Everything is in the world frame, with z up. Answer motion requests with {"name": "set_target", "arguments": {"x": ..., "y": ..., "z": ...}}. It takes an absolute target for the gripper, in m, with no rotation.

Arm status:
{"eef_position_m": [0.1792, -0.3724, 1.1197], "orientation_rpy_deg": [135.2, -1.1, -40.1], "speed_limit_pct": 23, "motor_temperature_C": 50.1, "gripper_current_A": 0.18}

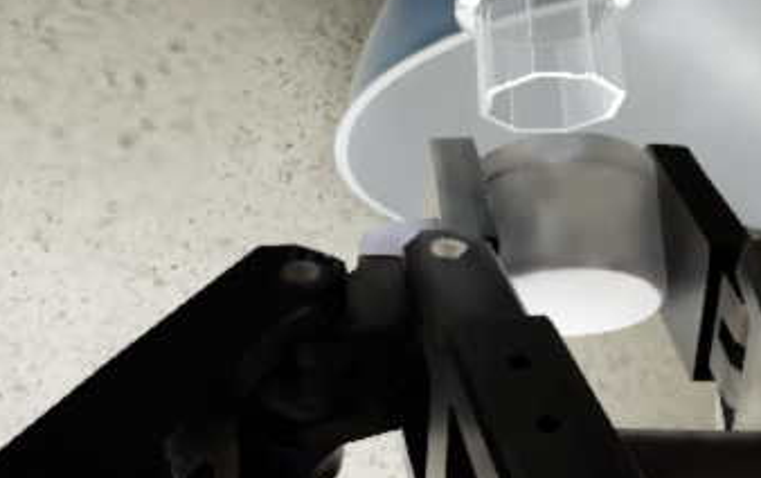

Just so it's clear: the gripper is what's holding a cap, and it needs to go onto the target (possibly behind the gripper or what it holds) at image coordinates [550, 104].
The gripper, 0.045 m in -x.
{"name": "set_target", "arguments": {"x": 0.1342, "y": -0.3724, "z": 1.1197}}
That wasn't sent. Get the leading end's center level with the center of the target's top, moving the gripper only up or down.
{"name": "set_target", "arguments": {"x": 0.1792, "y": -0.3724, "z": 1.1042}}
